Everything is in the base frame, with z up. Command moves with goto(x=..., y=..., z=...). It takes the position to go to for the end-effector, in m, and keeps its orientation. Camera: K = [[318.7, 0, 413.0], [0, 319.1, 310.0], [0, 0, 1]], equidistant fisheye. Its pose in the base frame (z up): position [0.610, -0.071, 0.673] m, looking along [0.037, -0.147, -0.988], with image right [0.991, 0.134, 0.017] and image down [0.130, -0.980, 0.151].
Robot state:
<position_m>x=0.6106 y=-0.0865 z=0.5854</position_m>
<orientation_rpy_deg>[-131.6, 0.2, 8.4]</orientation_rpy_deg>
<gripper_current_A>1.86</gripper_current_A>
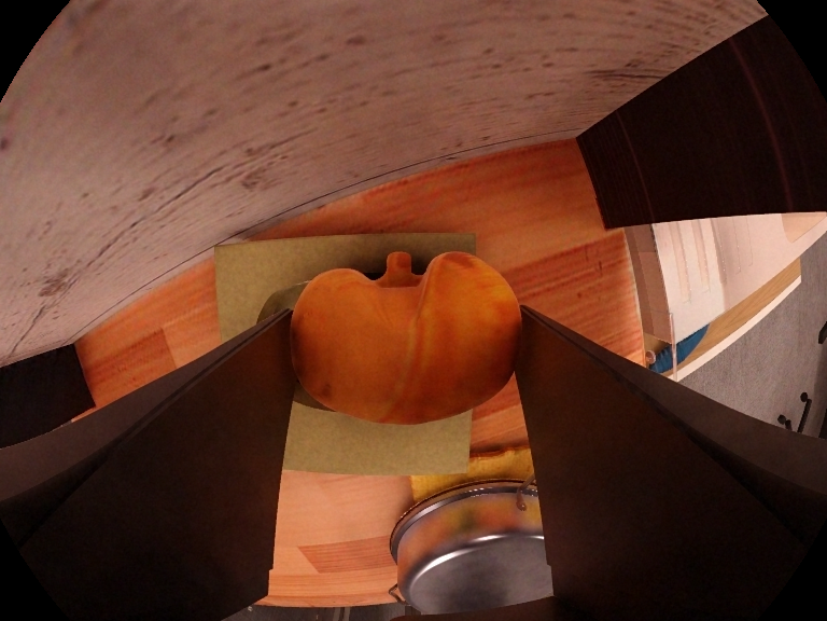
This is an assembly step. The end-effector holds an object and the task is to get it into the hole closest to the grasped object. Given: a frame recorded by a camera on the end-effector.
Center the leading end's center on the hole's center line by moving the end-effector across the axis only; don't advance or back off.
goto(x=0.5899, y=-0.0965, z=0.5854)
